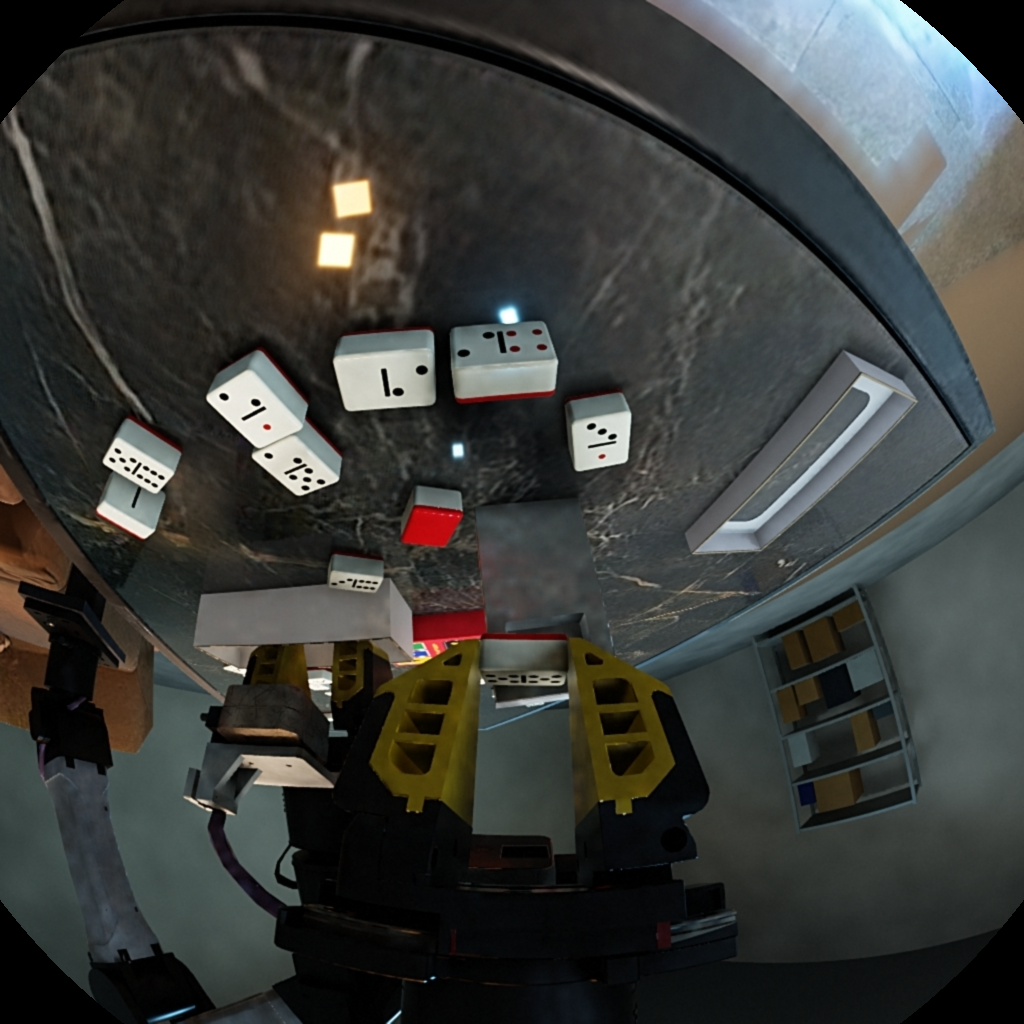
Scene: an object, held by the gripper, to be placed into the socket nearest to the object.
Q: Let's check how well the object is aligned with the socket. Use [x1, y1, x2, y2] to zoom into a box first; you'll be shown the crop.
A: [420, 570, 680, 830]
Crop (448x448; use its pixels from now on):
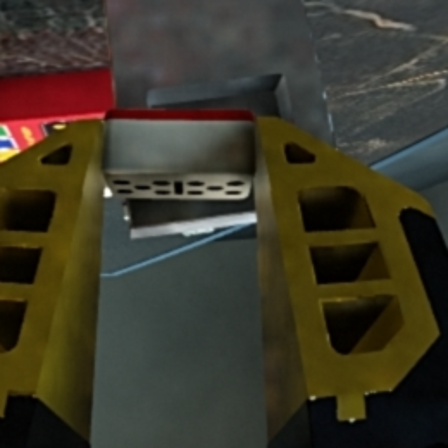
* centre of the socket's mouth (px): (221, 116)
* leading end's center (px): (180, 170)
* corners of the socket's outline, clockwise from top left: (145, 89), (284, 72), (298, 142), (155, 162)
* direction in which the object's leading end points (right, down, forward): [0.04, 0.58, 0.82]
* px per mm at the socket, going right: 4.3
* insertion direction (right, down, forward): [-0.03, 0.55, 0.84]
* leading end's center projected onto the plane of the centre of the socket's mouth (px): (177, 180)
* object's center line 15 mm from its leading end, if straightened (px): (184, 153)
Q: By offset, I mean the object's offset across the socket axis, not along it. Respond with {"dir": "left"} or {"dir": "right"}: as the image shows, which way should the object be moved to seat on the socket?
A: {"dir": "right"}
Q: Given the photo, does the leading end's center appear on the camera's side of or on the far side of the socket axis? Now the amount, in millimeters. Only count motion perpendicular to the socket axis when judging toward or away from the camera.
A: 17.7 mm to the camera's side
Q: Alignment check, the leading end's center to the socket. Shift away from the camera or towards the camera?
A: away
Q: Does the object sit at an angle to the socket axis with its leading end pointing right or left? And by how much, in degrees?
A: 4.5° right
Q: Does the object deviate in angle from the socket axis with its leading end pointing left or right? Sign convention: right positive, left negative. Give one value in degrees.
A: 4.5
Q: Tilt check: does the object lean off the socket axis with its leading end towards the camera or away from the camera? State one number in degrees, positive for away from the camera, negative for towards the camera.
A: -0.7
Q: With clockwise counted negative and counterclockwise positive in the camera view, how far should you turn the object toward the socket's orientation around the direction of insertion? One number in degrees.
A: +9.0°
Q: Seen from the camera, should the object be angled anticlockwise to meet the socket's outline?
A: Yes
